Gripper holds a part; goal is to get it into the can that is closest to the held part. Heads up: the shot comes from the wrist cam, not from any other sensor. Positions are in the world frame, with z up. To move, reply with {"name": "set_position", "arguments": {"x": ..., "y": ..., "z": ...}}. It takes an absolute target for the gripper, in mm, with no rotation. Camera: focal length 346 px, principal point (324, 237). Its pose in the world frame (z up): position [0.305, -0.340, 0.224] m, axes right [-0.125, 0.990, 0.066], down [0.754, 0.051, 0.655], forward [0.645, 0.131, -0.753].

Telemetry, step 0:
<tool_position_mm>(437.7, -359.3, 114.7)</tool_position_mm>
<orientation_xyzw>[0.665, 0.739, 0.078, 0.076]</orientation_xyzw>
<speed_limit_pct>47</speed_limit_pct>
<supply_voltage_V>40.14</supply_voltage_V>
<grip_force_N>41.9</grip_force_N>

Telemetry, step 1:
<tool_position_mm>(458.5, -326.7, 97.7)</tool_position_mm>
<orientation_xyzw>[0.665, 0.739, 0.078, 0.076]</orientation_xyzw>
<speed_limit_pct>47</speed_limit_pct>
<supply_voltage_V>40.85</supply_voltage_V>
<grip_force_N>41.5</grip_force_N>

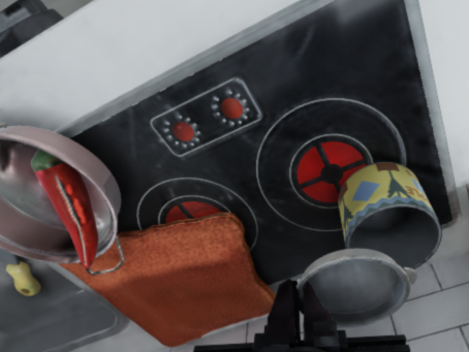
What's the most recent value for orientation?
[0.665, 0.739, 0.078, 0.076]
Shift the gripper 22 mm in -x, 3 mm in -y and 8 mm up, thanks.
{"name": "set_position", "arguments": {"x": 436.5, "y": -329.7, "z": 105.7}}
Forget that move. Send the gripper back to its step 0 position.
{"name": "set_position", "arguments": {"x": 437.7, "y": -359.3, "z": 114.7}}
